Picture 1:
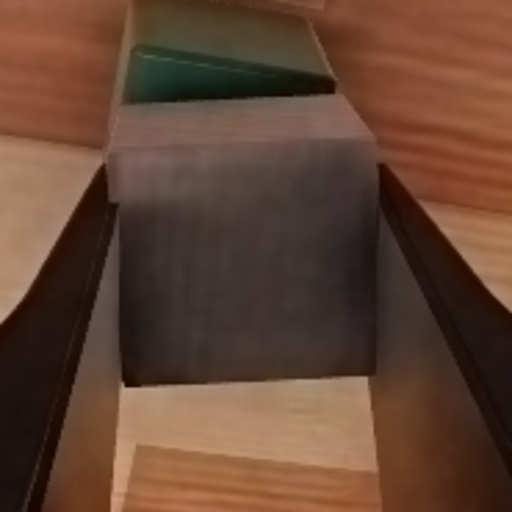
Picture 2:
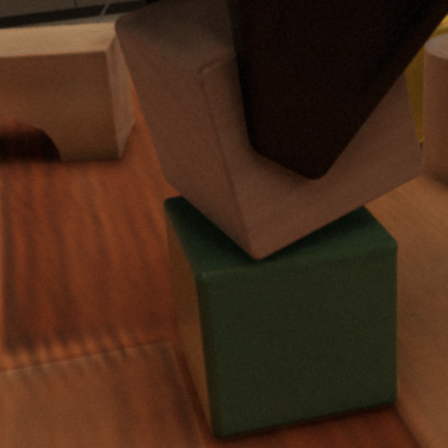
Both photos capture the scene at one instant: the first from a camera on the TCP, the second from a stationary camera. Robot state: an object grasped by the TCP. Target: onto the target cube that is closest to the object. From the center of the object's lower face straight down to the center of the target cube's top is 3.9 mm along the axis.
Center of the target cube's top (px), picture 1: [216, 162]
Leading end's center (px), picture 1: [236, 203]
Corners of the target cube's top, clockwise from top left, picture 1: [131, 44], [342, 80], [292, 269], [96, 240]
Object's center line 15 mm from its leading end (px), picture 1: [241, 236]
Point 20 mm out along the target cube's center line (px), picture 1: [226, 233]
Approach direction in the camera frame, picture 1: [0.00, -0.50, 0.86]
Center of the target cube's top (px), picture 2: [272, 216]
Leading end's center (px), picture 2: [289, 180]
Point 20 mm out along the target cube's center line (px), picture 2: [265, 90]
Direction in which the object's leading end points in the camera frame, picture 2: [0.25, 0.83, 0.50]
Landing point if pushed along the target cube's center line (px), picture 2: [290, 203]
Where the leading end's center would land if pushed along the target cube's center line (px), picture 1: [234, 190]
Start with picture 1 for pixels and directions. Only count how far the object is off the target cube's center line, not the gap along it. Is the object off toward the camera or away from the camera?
away from the camera
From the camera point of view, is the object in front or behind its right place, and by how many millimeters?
Behind, 4.7 mm
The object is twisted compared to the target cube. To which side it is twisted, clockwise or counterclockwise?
Counterclockwise
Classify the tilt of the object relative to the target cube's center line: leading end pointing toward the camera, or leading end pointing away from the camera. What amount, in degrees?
Away, 12°
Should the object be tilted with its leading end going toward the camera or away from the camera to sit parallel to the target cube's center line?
Toward
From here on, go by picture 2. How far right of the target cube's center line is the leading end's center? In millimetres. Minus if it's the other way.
2.8
